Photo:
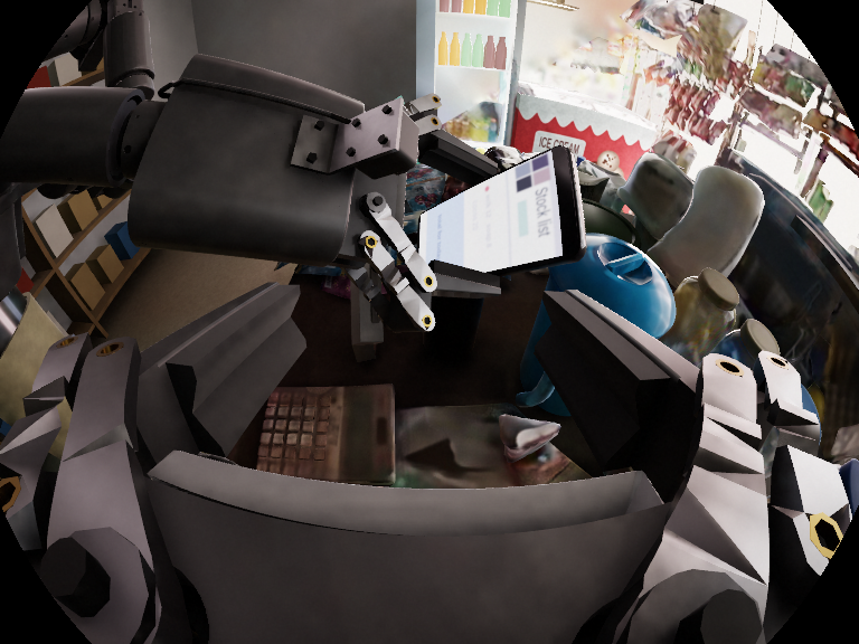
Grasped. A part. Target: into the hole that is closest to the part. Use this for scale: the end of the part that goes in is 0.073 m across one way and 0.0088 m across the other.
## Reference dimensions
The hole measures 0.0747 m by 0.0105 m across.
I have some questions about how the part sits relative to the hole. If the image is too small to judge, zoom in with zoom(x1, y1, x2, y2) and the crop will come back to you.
zoom(290, 90, 660, 460)
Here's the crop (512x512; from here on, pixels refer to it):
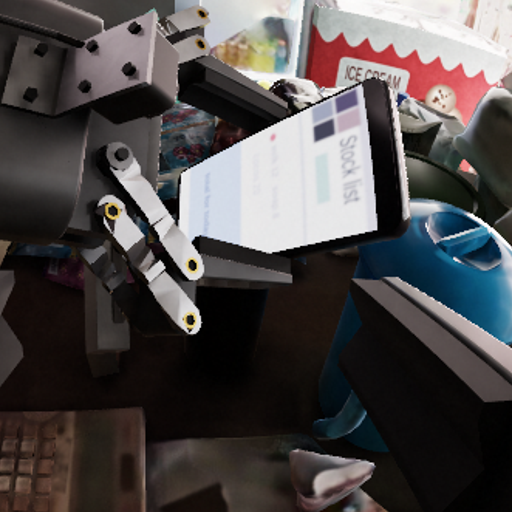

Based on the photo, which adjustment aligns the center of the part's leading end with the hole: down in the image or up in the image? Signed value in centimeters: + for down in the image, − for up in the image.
+1.31

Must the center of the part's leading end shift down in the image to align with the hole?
Yes

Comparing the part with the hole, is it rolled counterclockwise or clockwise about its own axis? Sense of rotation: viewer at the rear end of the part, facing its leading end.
Clockwise
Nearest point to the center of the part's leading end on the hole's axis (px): (162, 242)
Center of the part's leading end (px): (179, 225)
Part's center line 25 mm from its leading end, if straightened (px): (197, 212)
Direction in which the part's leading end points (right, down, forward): [-0.58, 0.05, 0.81]

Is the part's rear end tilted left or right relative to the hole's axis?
Right

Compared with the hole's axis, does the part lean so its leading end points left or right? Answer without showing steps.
Left

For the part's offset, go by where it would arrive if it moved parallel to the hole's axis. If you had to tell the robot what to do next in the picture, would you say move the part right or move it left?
I'd say move it left.

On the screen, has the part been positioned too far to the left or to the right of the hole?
It has been positioned too far to the right.
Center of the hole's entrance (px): (117, 279)
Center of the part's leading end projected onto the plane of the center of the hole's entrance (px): (130, 265)
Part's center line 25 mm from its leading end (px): (203, 216)

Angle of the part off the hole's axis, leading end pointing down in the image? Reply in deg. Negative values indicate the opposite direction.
-4
